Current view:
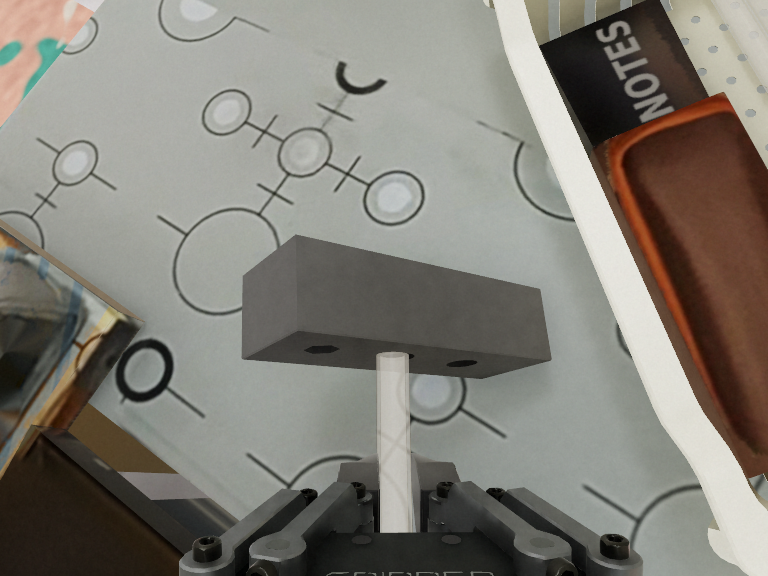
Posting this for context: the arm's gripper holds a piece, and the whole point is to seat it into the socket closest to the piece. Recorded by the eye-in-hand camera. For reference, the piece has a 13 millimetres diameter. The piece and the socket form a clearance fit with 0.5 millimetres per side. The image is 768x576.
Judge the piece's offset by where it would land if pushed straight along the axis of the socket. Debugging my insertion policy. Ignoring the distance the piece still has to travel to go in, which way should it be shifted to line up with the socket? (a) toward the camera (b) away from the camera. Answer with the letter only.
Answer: b
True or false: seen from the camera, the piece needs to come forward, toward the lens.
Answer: False
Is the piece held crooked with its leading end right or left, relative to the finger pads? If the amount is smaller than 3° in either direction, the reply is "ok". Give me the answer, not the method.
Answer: ok
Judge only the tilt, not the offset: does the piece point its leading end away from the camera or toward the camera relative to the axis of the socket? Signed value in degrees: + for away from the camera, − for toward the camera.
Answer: -1
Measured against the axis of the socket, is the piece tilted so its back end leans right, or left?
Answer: Left
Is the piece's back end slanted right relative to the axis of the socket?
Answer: No
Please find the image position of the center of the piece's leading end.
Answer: [392, 355]
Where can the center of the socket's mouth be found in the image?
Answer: [397, 357]
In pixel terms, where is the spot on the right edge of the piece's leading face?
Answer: [408, 354]
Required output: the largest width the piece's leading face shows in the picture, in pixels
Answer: 33 px
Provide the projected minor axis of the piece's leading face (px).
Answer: 7 px
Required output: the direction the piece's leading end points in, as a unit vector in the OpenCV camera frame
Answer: [-0.01, -0.95, 0.32]
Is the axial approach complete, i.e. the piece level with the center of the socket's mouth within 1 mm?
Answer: Yes
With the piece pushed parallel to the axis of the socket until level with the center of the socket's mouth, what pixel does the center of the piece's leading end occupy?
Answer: [392, 354]
